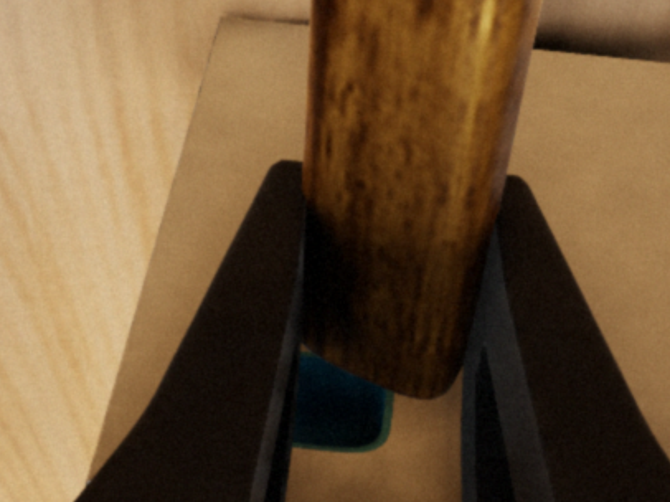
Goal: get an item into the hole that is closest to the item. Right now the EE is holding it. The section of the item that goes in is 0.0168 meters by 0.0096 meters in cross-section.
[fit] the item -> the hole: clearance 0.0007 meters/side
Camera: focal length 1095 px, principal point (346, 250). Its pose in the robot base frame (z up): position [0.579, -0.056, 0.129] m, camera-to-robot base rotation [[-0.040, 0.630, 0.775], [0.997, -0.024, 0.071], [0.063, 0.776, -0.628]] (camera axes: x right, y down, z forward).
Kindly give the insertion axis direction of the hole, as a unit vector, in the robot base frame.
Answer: [1.00, 0.00, 0.00]
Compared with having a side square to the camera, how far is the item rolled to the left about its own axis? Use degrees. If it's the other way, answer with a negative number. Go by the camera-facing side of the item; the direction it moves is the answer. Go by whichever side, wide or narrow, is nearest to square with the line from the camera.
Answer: 19
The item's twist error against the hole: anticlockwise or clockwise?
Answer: The twist error is clockwise.
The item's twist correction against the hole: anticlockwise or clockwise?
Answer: The twist correction is anticlockwise.
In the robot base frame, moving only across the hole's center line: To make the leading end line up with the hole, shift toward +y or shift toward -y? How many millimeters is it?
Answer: -y, 8 mm
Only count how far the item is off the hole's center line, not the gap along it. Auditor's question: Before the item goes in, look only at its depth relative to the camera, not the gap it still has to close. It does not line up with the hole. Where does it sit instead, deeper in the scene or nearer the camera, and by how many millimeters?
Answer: Nearer the camera, 1 mm
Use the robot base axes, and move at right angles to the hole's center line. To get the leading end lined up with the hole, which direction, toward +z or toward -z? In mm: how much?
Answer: -z, 2 mm
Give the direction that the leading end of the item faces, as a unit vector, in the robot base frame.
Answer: [1.00, -0.01, 0.01]
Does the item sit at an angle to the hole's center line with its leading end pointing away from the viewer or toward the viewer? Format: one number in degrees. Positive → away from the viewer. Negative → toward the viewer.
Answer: 0
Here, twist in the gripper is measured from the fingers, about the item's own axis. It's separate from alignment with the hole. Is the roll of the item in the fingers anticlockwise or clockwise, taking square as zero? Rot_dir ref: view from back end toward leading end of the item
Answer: clockwise
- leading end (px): (380, 355)
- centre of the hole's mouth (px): (301, 398)
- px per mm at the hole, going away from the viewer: 7.9
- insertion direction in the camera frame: [-0.04, 0.63, 0.78]
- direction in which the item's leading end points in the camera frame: [-0.05, 0.63, 0.77]
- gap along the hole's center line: 11 mm
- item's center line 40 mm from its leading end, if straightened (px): (415, 49)
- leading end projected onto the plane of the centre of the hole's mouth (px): (374, 409)
